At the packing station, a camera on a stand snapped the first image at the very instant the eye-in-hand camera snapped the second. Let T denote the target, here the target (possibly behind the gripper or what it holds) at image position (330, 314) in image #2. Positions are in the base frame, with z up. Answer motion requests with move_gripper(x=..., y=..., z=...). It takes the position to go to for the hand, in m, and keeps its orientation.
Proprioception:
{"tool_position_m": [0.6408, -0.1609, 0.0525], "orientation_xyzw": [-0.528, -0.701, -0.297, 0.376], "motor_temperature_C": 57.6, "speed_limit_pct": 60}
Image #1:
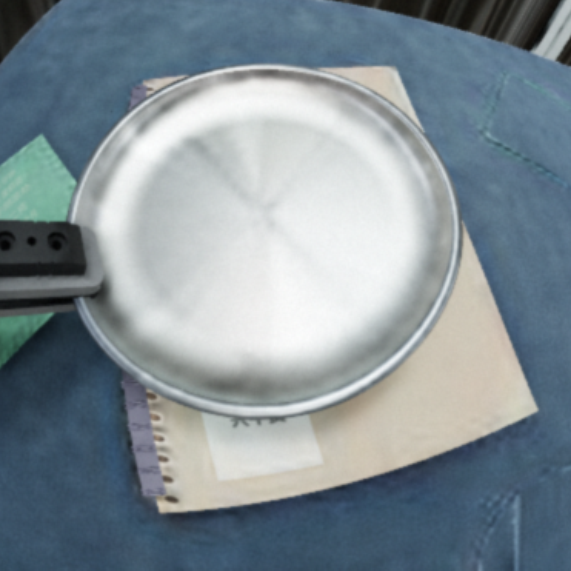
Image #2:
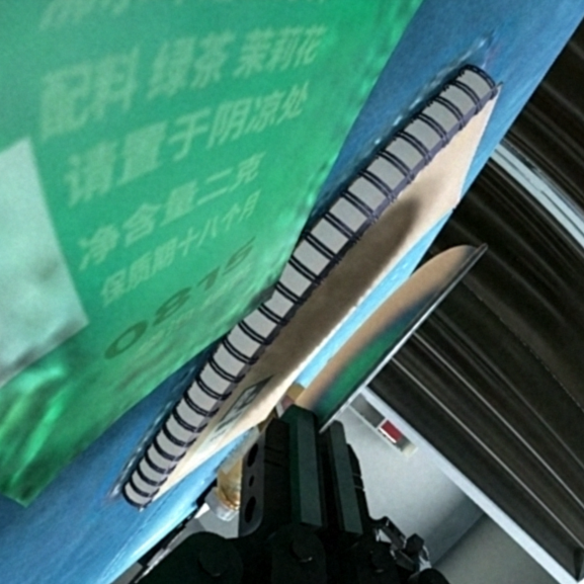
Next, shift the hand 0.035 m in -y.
move_gripper(x=0.6408, y=-0.1959, z=0.0525)
